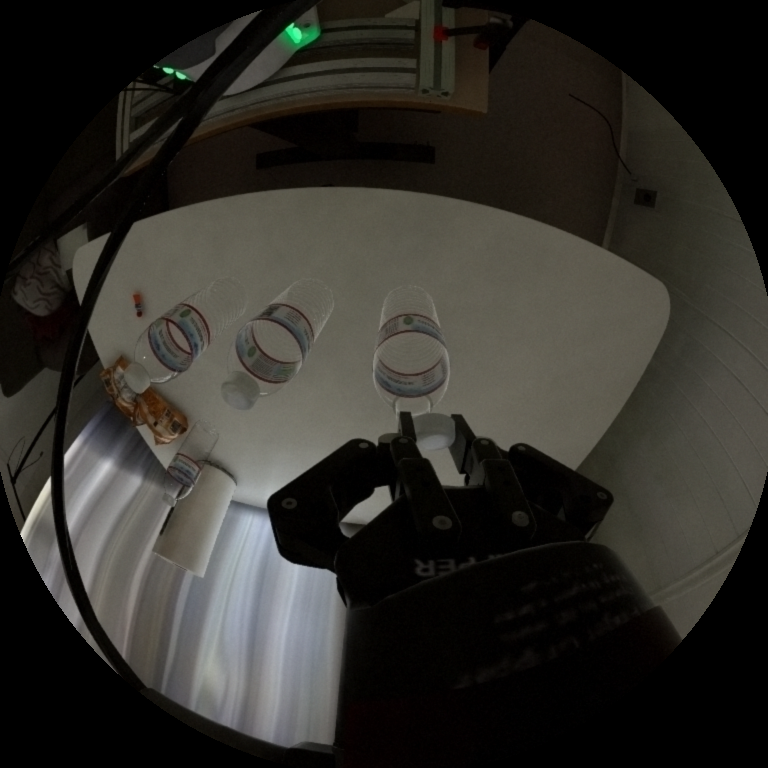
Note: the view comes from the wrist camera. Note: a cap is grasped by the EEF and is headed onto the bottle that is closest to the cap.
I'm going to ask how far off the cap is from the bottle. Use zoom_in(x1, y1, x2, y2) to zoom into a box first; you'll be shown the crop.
zoom_in(380, 360, 490, 470)
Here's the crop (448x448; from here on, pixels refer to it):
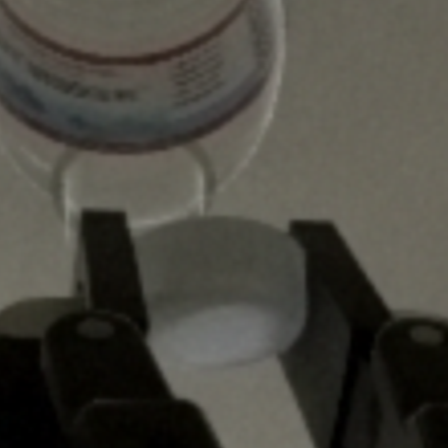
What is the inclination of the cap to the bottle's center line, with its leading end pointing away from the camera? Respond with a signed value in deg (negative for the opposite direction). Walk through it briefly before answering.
Leading end at [210, 265]
10 mm back along its center line: [213, 324]
If it were straight, that would be at [215, 315]
The difference has a component of 10.6 px away from the camera
At about 4.49 px/mm, that's 10.6 / 4.49 = 2.4 mm
Its back end leans asin(2.4 / 10) = 14° that way, so its leading end points toward the camera
Answer: -14
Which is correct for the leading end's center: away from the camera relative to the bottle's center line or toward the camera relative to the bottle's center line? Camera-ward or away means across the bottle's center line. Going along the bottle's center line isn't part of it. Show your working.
Leading end at [210, 265], bottle at [135, 232]
Gap along the axis ≈ 10.8 mm
Pushed straight on, it lands at [204, 215]
Its miss has a component of 10.8 px toward the camera
Scale that way ≈ 4.53 px/mm
Offset = 10.8 / 4.53 = 2.4 mm
Answer: toward
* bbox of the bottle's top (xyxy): [64, 179, 206, 280]
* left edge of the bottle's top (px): [64, 237]
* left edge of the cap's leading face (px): [115, 269]
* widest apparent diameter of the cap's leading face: 188 px
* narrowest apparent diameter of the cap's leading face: 94 px
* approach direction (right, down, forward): [0.05, -0.61, 0.79]
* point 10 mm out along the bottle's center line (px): [137, 278]
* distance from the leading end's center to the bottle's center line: 11.4 mm
